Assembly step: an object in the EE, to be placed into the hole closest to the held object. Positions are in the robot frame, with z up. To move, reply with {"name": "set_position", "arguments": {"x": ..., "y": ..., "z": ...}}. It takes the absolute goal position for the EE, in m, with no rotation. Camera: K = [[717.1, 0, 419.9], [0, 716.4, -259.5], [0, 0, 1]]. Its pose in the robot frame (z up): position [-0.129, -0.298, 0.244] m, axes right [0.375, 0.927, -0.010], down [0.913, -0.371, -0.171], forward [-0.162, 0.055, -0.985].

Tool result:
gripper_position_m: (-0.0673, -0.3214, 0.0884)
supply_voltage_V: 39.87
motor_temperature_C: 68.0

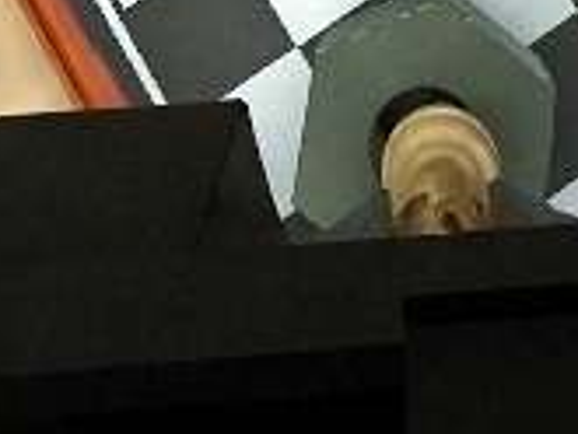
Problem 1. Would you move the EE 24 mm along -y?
{"name": "set_position", "arguments": {"x": -0.0673, "y": -0.3454, "z": 0.0884}}
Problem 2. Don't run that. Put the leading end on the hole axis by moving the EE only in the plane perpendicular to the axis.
{"name": "set_position", "arguments": {"x": -0.0673, "y": -0.3256, "z": 0.0884}}
